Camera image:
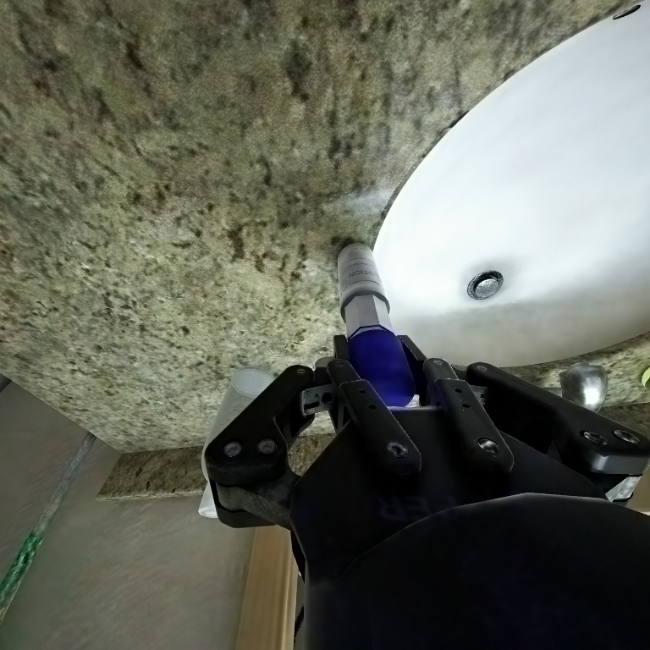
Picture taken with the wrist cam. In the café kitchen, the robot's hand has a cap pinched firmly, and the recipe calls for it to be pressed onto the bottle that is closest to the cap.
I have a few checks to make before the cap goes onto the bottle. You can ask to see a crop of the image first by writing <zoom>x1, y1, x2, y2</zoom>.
<zoom>300, 280, 430, 410</zoom>
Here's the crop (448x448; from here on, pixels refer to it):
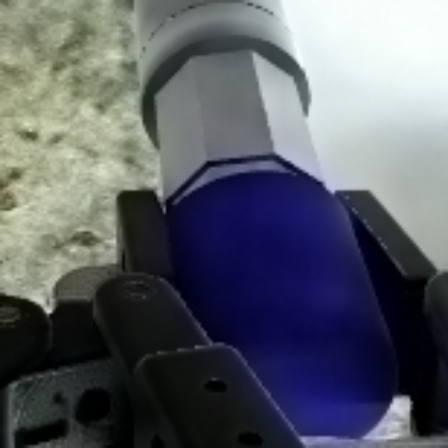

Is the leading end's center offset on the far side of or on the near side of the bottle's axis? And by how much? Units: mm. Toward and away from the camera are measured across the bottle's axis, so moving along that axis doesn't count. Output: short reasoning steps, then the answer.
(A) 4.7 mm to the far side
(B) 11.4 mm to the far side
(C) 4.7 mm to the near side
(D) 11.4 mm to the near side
Leading end at [251, 247], bottle at [245, 218]
Gap along the axis ≈ 3.0 mm
Pushed straight on, it lands at [248, 236]
Its miss has a component of 18.6 px to the far side
Scale that way ≈ 3.93 px/mm
Offset = 18.6 / 3.93 = 4.7 mm
Final answer: A

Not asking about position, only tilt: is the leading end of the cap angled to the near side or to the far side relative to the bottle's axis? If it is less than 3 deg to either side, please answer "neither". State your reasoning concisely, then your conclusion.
Leading end at [251, 247]
30 mm back along its center line: [282, 384]
If it were straight, that would be at [278, 386]
The difference has a component of 1.4 px to the near side
At about 3.9 px/mm, that's 1.4 / 3.9 = 0.4 mm
Its back end leans asin(0.4 / 30) = 1° that way, so its leading end points to the far side
Final answer: neither

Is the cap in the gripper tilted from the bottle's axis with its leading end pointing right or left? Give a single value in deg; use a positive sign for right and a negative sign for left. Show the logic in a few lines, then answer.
Leading end at [251, 247]
30 mm back along its center line: [282, 384]
If it were straight, that would be at [278, 386]
The difference has a component of 4.3 px right
At about 6.52 px/mm, that's 4.3 / 6.52 = 0.7 mm
Its back end leans asin(0.7 / 30) = 1° that way, so its leading end points left
Final answer: -1
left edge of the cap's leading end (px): [154, 266]
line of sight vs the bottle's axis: 44 deg
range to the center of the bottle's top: 16.3 cm
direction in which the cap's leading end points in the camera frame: [-0.01, -0.62, 0.78]
